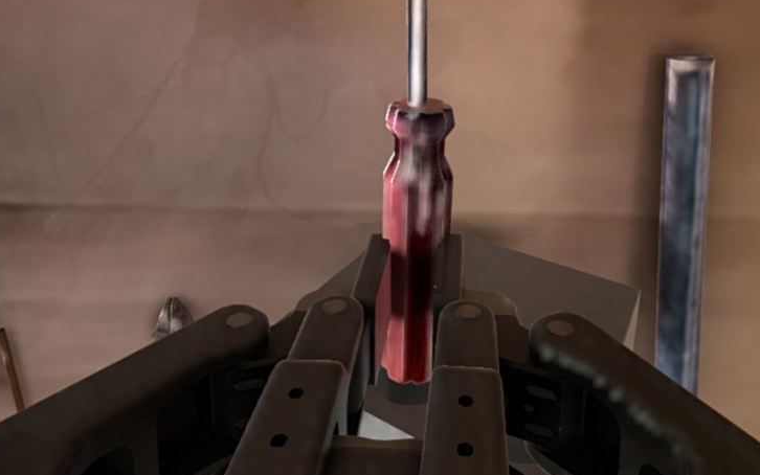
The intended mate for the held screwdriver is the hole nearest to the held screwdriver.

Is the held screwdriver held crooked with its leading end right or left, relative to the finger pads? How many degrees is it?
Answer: Left, 1°
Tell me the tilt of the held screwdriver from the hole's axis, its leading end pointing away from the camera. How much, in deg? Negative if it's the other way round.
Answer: -1
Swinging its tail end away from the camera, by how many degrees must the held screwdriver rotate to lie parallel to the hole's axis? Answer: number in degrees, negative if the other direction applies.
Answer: -1
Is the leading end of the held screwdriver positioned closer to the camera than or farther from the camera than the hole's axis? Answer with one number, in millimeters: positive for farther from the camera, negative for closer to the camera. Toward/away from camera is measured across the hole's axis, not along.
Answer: -1.9
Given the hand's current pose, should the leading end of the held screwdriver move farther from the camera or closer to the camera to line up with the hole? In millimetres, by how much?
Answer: Farther, 1.9 mm
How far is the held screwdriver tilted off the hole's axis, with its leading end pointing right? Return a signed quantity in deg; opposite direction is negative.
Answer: -1
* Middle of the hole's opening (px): x=410, y=374
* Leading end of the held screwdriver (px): x=412, y=366
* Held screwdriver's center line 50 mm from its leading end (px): x=415, y=218
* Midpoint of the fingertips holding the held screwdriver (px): x=416, y=265
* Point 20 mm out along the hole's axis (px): x=411, y=320
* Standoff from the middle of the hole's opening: 4.8 mm
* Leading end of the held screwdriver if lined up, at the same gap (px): x=411, y=362
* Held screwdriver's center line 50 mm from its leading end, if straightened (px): x=413, y=220
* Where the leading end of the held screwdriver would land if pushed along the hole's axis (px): x=412, y=379
